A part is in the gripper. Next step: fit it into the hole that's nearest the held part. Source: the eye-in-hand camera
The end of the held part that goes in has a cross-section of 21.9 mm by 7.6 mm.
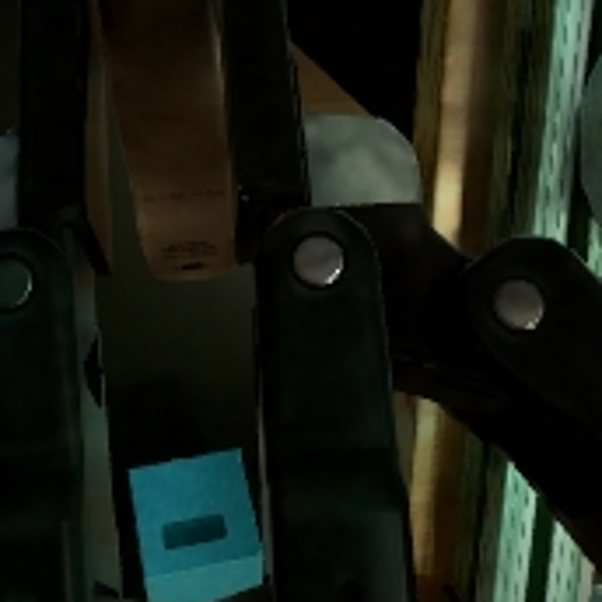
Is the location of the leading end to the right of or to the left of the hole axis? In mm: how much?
6 mm right

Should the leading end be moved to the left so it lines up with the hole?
yes

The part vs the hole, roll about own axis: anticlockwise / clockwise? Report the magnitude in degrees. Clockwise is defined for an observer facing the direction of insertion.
7 degrees clockwise

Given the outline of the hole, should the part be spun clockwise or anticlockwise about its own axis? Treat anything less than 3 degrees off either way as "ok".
anticlockwise

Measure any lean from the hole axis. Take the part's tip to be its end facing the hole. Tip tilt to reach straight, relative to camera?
24° toward the camera.

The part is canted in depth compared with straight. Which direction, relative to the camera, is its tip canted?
Away from the camera
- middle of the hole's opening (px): (193, 531)
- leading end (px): (193, 267)
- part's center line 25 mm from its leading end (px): (190, 248)
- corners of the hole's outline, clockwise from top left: (159, 525), (222, 512), (228, 537), (164, 551)
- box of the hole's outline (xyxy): [159, 512, 228, 551]
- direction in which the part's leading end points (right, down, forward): [0.00, 0.29, 0.96]
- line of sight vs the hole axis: 22 degrees

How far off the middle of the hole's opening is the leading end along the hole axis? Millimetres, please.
Unclear from this far: roughly 144 to 192 mm. A closer look would help.
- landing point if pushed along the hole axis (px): (209, 534)
